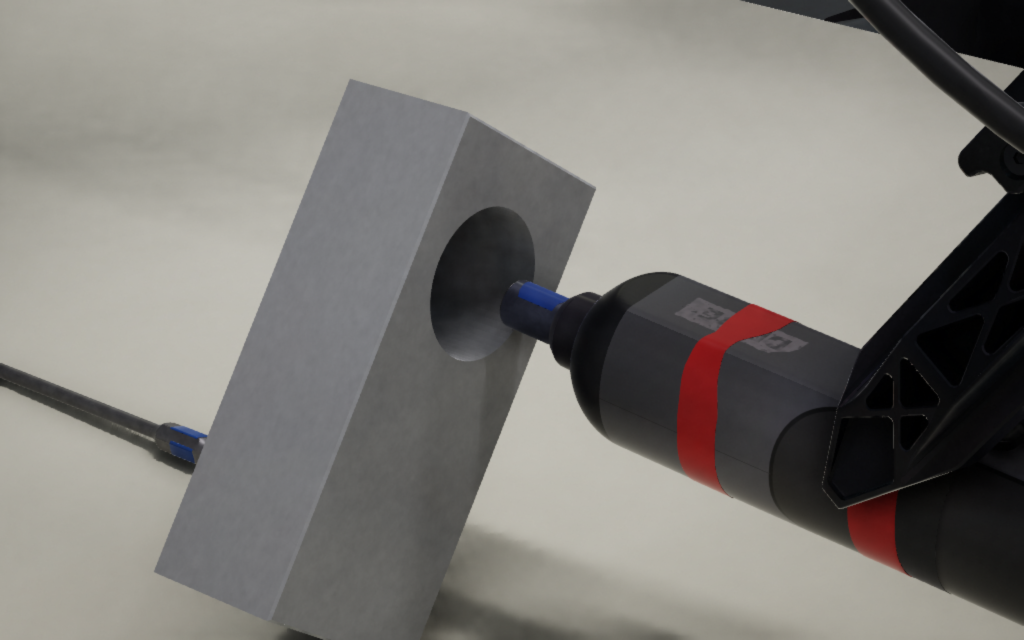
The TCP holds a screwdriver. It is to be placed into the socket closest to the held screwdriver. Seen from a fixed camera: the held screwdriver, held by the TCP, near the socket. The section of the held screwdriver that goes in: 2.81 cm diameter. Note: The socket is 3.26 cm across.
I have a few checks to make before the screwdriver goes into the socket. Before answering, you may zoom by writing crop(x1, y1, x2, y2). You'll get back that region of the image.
crop(390, 0, 920, 530)
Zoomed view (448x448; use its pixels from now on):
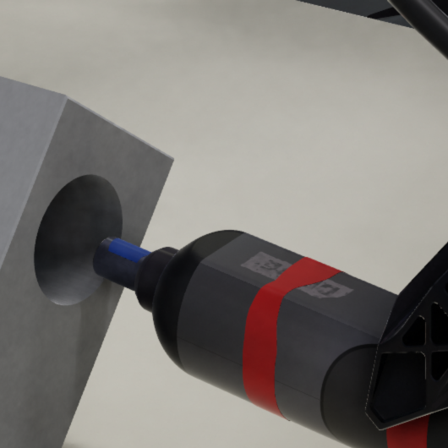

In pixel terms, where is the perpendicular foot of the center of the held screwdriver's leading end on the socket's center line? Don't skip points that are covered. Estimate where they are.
[85, 242]

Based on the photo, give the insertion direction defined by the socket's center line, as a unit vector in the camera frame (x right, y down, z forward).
[-0.76, -0.25, 0.60]

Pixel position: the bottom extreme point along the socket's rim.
[58, 304]

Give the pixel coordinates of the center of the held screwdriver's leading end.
[105, 255]

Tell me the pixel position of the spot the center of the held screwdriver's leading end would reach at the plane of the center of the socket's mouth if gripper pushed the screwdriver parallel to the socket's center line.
[99, 253]

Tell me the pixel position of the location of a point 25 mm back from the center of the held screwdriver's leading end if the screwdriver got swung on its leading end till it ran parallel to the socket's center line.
[185, 281]

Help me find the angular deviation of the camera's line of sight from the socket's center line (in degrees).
52 degrees

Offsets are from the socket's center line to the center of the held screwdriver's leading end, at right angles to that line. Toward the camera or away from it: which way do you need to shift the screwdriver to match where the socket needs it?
Toward

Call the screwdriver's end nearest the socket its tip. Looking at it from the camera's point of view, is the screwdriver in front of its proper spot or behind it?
behind

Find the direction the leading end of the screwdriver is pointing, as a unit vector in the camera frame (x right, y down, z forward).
[-0.76, -0.33, 0.56]

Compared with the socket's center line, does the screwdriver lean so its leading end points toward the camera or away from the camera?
Toward

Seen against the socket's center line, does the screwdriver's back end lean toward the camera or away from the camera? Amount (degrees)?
Away, 3 degrees

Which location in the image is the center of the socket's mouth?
[79, 240]

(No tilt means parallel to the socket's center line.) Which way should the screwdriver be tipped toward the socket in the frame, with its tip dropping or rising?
dropping

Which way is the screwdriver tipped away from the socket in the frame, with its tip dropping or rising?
rising

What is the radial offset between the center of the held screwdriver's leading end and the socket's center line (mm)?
10 mm

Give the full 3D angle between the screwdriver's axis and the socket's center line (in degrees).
5 degrees
